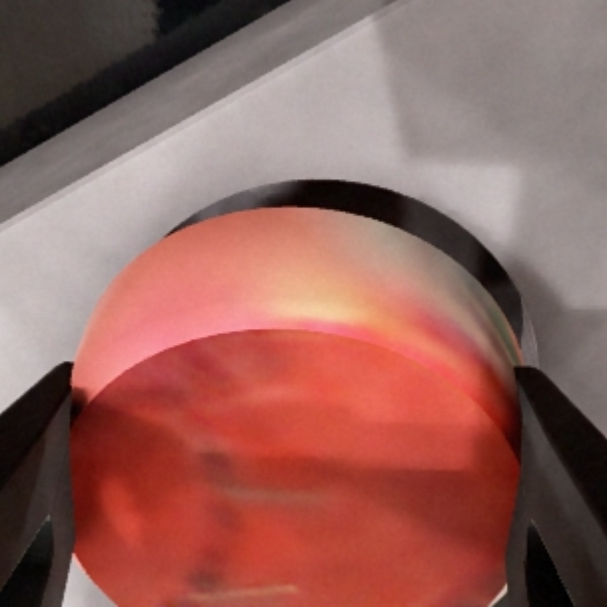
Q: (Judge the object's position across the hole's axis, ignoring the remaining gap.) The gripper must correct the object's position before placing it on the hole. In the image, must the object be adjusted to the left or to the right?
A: To the right
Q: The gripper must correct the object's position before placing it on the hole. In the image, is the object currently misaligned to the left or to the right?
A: To the left
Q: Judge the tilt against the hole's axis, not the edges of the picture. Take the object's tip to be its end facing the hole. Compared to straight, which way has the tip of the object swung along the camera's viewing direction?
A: Toward the camera
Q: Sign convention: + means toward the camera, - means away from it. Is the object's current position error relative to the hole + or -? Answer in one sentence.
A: The error is +.
